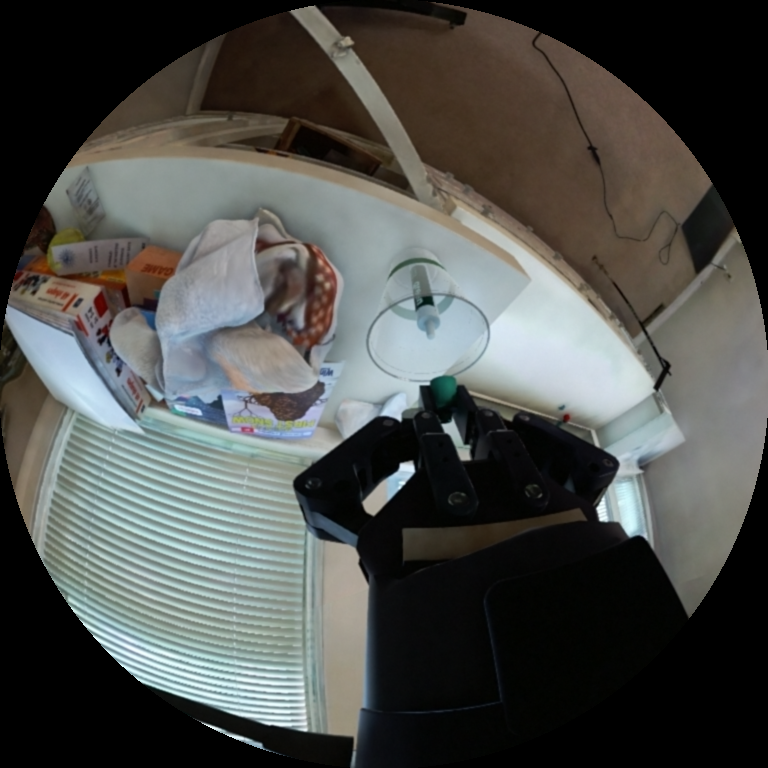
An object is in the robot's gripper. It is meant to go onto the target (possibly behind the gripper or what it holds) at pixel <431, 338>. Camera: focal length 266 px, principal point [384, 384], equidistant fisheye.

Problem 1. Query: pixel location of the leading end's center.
[442, 380]

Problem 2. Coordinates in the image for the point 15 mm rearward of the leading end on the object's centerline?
[443, 402]

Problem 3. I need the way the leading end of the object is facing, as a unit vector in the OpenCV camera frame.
[0.05, -0.92, 0.39]

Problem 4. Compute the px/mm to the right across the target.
1.4

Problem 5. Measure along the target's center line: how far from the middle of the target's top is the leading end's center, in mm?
36 mm

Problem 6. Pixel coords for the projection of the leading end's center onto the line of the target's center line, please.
[438, 378]

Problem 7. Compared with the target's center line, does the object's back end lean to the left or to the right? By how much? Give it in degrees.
left, 7°

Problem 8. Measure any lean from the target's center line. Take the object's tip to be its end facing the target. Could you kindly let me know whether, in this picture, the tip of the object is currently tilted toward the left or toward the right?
The tip is tilted toward the right.

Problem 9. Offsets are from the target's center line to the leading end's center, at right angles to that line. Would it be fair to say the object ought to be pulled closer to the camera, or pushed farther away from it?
pulled

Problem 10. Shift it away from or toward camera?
Toward

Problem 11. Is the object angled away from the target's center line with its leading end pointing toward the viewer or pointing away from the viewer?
toward
